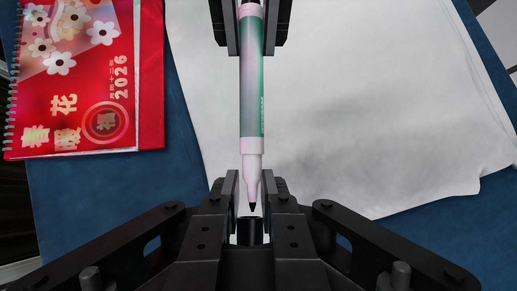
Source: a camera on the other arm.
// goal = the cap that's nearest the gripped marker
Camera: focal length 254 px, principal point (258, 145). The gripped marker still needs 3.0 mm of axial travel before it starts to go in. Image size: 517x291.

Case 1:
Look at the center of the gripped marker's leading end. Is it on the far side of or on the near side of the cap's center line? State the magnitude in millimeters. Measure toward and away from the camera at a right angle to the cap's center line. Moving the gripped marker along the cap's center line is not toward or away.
Hard to tell from this view: probably between 10 mm to the near side and 16 mm to the far side. A closer look or another angle would help.

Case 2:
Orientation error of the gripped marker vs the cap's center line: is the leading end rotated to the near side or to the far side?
Far side

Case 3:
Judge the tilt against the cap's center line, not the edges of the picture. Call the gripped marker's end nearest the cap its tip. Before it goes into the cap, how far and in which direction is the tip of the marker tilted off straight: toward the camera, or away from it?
7.1° away from the camera

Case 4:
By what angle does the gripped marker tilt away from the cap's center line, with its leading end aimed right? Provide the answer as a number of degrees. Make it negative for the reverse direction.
0.4

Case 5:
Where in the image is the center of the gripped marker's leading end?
(252, 211)

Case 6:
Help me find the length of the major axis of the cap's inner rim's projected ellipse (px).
21 px

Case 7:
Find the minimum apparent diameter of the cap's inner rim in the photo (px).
2 px

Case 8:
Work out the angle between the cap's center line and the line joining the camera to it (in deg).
84.8 degrees

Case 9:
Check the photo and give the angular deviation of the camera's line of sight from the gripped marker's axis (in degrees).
78.8 degrees

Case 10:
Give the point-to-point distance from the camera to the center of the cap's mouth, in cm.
15.6 cm

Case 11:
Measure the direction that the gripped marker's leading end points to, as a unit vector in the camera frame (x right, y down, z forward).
[0.01, 1.00, -0.06]

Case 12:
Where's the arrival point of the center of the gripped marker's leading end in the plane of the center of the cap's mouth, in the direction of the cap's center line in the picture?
(252, 217)
